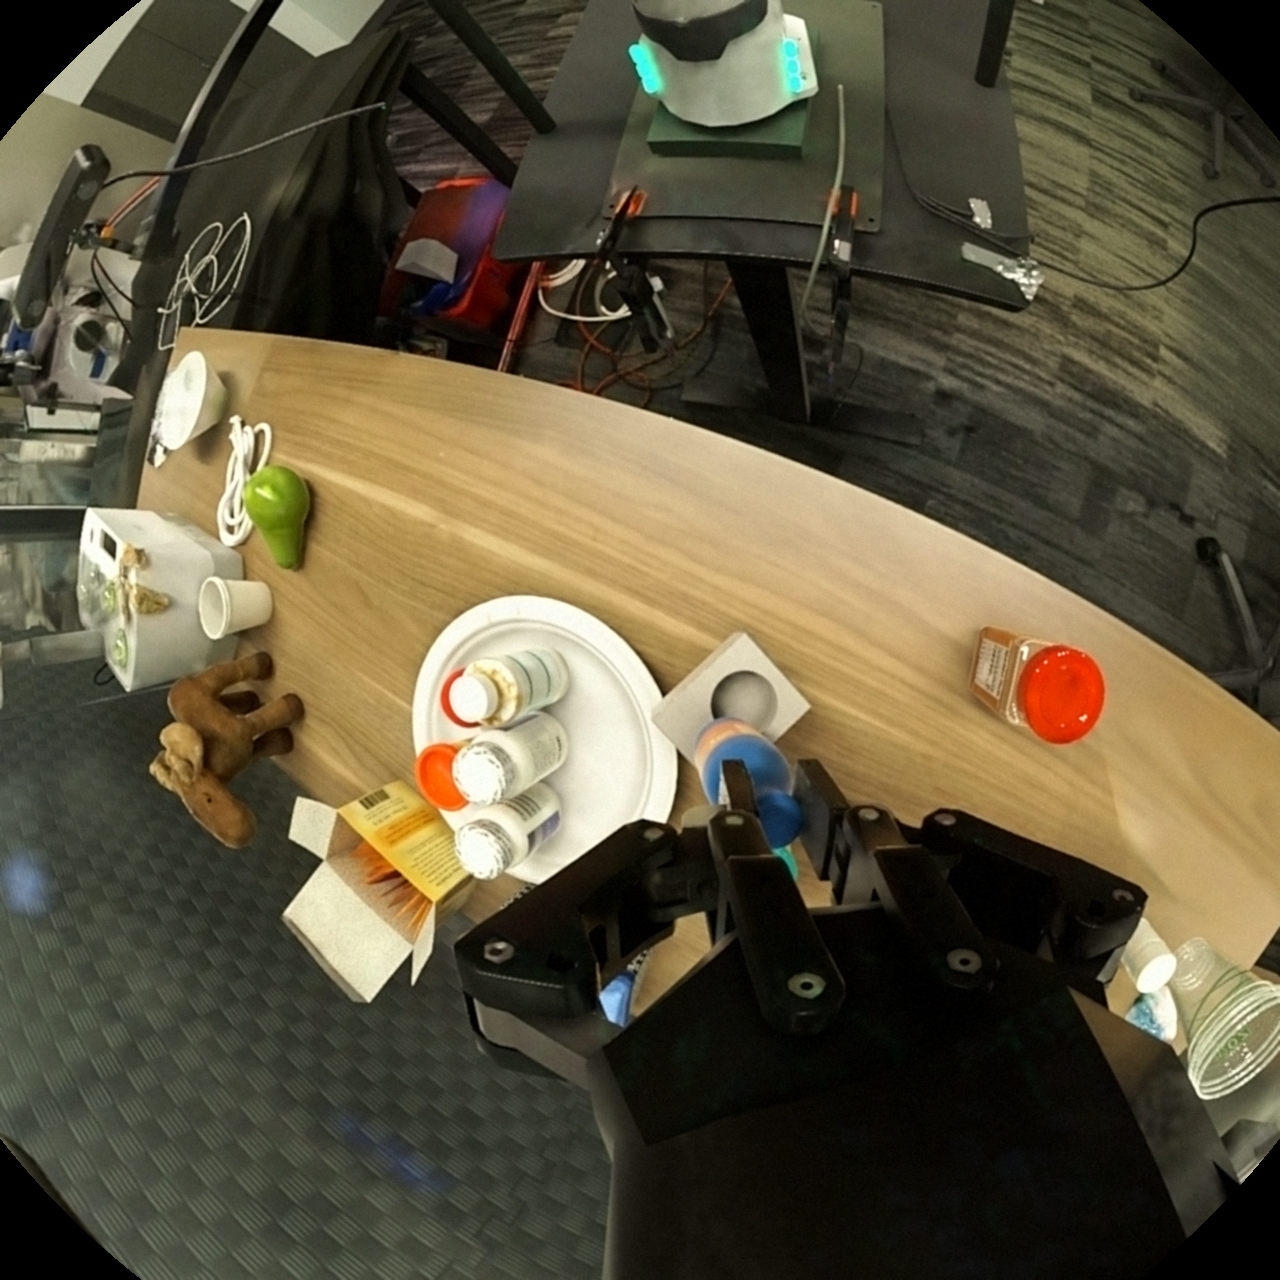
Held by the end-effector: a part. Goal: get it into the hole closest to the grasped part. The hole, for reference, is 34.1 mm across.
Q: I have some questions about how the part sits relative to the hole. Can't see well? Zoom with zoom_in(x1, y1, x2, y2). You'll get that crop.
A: zoom_in(630, 640, 880, 890)
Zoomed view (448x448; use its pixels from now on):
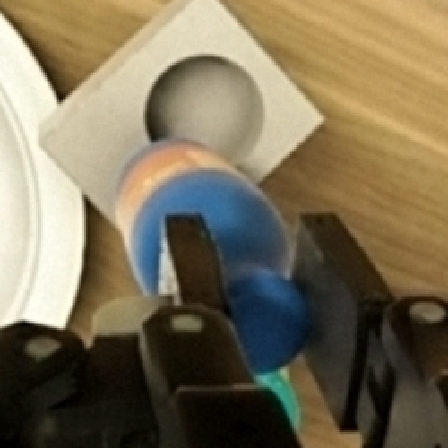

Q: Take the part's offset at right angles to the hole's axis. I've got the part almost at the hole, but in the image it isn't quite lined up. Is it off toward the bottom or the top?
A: bottom

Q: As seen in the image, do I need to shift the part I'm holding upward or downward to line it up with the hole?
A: upward

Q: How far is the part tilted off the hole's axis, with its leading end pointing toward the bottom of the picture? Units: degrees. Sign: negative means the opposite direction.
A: 1

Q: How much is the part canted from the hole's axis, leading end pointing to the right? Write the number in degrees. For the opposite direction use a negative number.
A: 0
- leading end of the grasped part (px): [175, 198]
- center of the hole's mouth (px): [205, 115]
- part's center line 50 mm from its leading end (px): [205, 243]
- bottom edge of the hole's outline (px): [203, 176]
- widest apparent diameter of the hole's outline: 122 px
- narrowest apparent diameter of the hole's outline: 119 px
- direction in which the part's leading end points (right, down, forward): [0.03, 0.00, 1.00]

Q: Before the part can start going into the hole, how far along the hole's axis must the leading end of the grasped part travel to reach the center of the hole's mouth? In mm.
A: Can't tell exactly from nearly end-on: probably 0 to 27 mm. A look from the side would settle it.
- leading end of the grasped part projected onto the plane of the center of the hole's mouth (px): [168, 187]
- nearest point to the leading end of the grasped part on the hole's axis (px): [214, 122]
